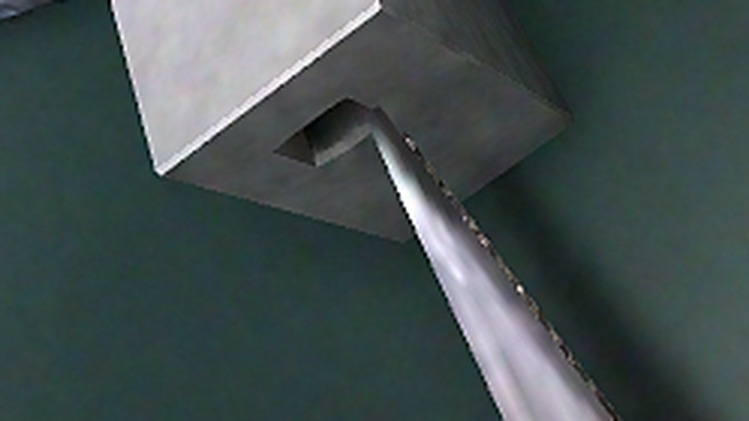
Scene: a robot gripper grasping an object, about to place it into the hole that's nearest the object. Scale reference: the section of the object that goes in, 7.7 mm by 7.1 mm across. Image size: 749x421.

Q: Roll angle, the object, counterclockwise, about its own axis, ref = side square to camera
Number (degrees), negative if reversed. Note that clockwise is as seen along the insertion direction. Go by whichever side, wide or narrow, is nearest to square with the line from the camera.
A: 8
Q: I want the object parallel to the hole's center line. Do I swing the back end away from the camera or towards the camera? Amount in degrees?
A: away, 6 deg
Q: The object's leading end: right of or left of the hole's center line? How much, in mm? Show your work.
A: Leading end at (387, 126), hole at (332, 134)
Gap along the axis ≈ 1.9 mm
Pushed straight in, it lands at (379, 109)
Its miss has a component of 53.1 px right
Scale that way ≈ 11.21 px/mm
Offset = 53.1 / 11.21 = 4.7 mm
Answer: right, 4.7 mm
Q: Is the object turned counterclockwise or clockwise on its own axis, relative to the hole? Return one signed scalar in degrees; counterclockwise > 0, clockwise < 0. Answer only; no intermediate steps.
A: -12
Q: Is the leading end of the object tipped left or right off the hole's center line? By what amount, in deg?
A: left, 6 deg
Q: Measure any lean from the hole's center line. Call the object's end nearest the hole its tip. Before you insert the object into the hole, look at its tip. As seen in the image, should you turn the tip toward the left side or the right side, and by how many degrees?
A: The right side, 6 degrees
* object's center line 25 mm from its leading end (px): (537, 377)
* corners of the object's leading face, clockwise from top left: (363, 116), (380, 104), (410, 135), (394, 146)
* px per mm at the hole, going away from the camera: 5.3
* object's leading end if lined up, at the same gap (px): (339, 151)
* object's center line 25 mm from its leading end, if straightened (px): (509, 405)
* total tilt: 8 deg
